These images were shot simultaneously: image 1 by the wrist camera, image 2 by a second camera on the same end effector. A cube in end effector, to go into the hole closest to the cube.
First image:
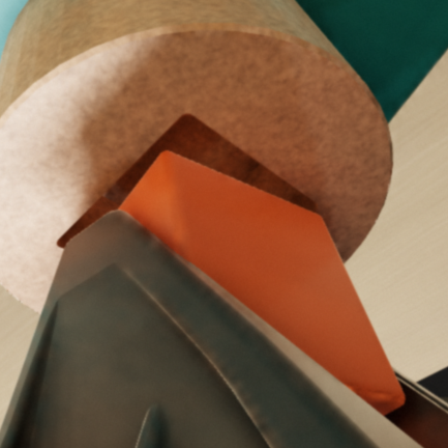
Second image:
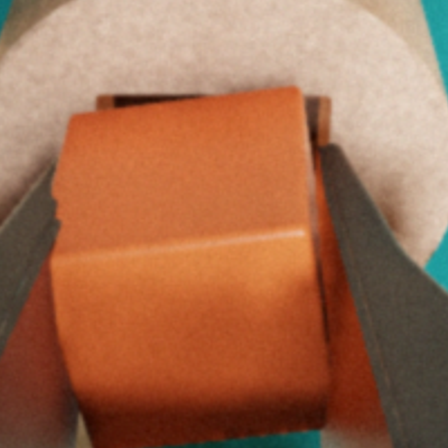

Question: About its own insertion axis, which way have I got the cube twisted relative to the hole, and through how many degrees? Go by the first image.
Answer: Counterclockwise, through 9 degrees.

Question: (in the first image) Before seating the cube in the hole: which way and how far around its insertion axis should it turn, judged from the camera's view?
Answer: clockwise 9°

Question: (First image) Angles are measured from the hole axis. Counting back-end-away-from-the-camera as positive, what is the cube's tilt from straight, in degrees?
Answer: 2 degrees

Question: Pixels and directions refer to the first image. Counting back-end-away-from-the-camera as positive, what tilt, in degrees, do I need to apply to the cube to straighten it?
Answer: -2 degrees

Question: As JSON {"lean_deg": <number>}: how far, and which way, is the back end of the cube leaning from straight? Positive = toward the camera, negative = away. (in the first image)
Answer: {"lean_deg": -2}

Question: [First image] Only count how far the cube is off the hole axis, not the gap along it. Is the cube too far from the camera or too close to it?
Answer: Too far from the camera, by 2.0 mm.

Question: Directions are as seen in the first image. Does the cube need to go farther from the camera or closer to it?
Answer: Closer to the camera, by 2.0 mm.
